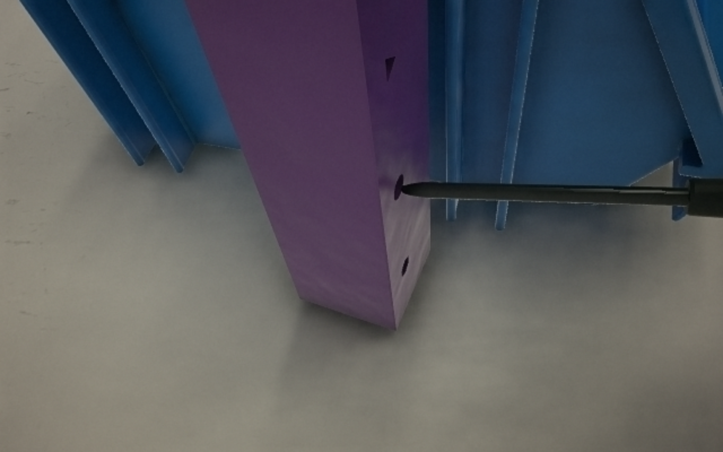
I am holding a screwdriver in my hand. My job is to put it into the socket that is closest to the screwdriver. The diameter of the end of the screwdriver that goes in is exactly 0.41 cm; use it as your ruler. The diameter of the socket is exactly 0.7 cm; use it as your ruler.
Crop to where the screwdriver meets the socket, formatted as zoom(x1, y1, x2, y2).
zoom(380, 130, 510, 260)
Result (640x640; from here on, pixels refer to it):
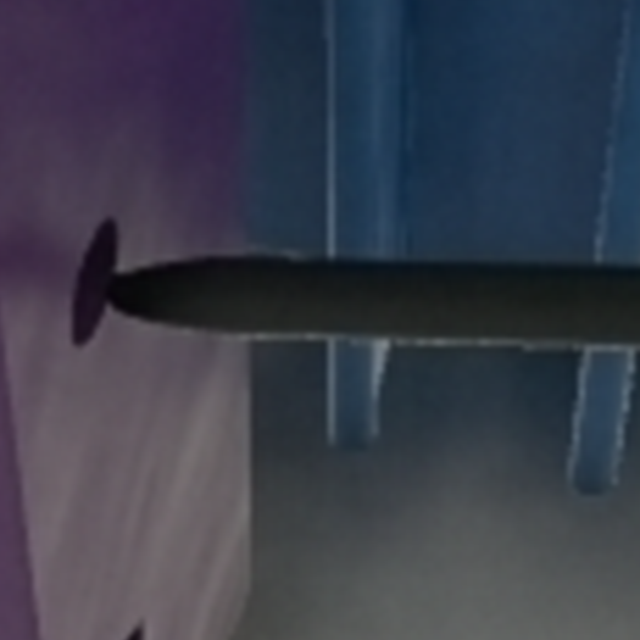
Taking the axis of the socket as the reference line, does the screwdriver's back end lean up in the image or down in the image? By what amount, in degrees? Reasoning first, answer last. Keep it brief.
Leading end at (106, 292)
20 mm back along its center line: (493, 302)
If it were straight, that would be at (482, 387)
The difference has a component of 85.3 px up in the image
At about 20.2 px/mm, that's 85.3 / 20.2 = 4.2 mm
Its back end leans asin(4.2 / 20) = 12° that way, so its leading end points down in the image
=> 12° up
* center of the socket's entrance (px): (95, 282)
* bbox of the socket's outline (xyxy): [70, 217, 119, 347]
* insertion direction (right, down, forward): [-0.91, -0.26, 0.31]
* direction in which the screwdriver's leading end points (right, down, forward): [-0.93, -0.05, 0.35]
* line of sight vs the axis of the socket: 74°
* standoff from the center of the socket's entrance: 0.7 mm
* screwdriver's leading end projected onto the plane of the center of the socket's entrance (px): (94, 289)
